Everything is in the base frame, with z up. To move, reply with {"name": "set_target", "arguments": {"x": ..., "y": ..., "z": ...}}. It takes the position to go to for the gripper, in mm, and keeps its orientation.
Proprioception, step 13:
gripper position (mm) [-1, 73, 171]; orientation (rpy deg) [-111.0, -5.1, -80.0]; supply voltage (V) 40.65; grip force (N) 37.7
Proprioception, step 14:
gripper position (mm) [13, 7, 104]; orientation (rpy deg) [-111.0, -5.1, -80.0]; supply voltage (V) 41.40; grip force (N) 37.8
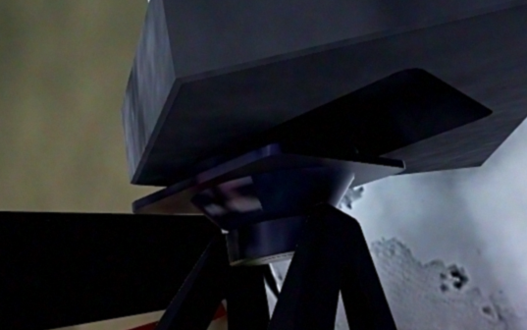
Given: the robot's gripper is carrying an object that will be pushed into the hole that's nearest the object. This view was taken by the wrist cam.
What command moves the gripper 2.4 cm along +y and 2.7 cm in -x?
{"name": "set_target", "arguments": {"x": -14, "y": 31, "z": 104}}
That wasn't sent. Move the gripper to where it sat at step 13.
{"name": "set_target", "arguments": {"x": -1, "y": 73, "z": 171}}
